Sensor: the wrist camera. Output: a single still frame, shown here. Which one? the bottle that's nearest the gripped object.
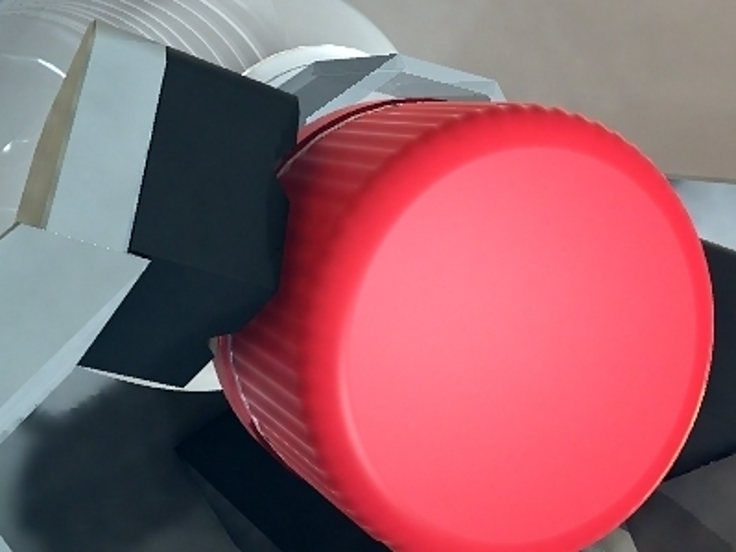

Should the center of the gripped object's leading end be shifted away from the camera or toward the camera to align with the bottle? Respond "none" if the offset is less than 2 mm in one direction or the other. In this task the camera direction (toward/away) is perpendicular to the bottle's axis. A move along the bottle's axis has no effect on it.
away
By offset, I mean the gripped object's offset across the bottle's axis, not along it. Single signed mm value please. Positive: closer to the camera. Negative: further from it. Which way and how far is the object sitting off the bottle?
3.5
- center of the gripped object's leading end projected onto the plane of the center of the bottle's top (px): [366, 285]
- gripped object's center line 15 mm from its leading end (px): [485, 328]
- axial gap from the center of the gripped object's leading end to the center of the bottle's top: 5.4 mm
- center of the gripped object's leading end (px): [396, 295]
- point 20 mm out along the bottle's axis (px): [561, 228]
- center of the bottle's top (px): [421, 205]
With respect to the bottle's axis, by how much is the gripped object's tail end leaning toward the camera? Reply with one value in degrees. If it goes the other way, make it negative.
4
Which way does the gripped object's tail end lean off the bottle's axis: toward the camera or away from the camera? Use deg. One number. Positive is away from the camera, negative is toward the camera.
-4
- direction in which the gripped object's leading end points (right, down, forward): [-0.39, -0.07, 0.92]
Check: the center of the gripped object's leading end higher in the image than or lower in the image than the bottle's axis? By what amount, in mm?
7.8 mm lower
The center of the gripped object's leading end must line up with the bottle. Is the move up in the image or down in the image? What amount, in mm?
7.8 mm up
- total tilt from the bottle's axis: 4°
